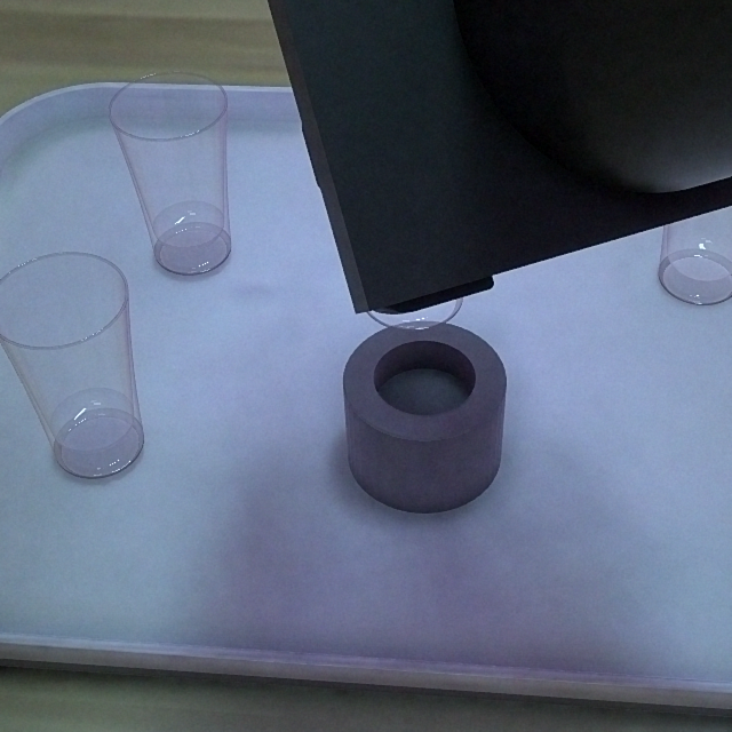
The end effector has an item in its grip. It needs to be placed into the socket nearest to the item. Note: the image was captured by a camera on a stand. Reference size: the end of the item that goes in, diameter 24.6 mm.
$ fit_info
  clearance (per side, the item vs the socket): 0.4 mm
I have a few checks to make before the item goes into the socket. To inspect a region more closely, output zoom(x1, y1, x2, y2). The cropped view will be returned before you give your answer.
zoom(300, 230, 530, 460)
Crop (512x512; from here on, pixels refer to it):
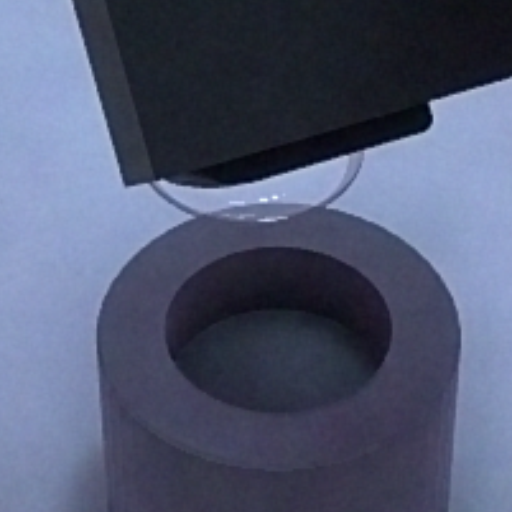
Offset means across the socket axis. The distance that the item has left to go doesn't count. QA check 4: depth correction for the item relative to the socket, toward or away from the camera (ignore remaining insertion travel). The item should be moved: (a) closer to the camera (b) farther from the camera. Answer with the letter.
b
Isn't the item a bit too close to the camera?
Yes
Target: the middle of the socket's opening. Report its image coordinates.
(278, 327)
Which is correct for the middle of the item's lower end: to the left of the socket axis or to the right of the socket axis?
Left
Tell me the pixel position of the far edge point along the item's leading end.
(249, 82)
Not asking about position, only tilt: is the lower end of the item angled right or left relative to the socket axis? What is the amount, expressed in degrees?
Left, 1 degree
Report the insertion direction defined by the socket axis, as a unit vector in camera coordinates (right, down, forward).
[0.03, 0.69, 0.72]
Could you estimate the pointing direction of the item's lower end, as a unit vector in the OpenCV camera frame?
[0.02, 0.72, 0.70]
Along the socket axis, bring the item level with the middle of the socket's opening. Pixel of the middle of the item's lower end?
(250, 331)
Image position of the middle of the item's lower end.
(249, 155)
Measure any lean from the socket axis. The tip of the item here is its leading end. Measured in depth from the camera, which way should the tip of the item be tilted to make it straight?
Away from the camera
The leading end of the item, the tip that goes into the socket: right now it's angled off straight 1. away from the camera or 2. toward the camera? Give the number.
2
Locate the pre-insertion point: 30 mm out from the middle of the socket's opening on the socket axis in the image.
(278, 129)
